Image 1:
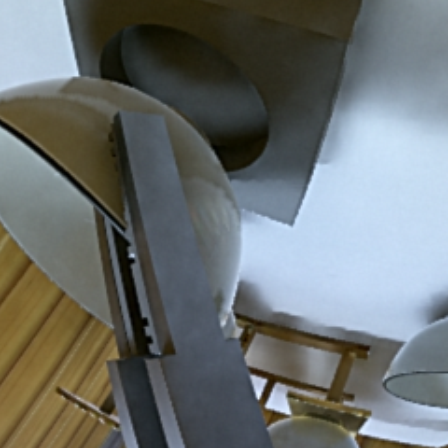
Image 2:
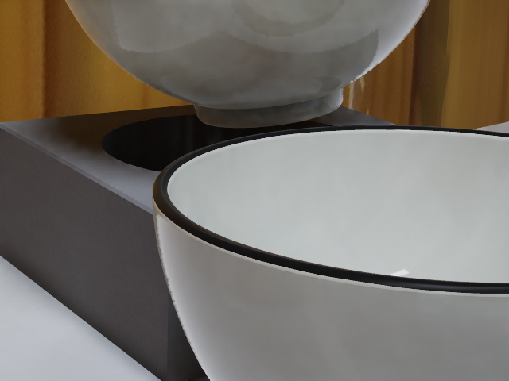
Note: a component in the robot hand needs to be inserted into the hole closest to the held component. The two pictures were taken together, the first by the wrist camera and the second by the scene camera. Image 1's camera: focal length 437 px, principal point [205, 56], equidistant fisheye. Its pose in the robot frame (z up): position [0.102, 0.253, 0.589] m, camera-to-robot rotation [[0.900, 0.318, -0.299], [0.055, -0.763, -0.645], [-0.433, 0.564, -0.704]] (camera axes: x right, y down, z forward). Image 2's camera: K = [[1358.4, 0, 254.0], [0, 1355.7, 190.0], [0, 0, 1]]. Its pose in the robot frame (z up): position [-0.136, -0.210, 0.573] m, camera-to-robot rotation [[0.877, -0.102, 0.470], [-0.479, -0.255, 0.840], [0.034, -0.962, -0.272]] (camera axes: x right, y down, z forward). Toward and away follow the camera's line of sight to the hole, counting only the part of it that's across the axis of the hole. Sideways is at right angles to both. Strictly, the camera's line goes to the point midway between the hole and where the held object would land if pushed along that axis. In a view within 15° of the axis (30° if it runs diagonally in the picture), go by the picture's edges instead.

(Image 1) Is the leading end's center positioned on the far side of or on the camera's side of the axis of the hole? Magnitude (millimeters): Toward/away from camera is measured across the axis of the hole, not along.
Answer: 6.9 mm to the far side
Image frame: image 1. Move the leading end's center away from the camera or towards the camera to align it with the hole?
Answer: Towards
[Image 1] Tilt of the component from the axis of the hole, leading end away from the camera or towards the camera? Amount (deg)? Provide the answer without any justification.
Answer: 1° away
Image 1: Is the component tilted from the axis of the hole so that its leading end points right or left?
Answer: Right
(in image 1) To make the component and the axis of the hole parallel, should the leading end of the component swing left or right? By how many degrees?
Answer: 8° left
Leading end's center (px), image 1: [174, 143]
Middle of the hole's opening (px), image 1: [178, 106]
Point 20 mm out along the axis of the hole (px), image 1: [153, 139]
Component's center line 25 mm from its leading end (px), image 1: [135, 182]
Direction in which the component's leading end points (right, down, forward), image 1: [0.54, -0.47, 0.70]
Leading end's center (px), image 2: [270, 110]
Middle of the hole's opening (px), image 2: [239, 144]
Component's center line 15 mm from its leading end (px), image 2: [264, 58]
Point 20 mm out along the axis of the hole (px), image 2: [241, 75]
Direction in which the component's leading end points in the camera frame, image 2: [0.11, 0.96, 0.27]
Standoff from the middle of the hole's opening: 11.5 mm
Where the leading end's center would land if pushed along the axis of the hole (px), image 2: [268, 150]
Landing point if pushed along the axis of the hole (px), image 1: [186, 125]
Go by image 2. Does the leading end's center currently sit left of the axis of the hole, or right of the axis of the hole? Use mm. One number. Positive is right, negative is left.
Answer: 8.3
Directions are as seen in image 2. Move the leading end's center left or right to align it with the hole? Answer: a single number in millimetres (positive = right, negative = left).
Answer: -8.3
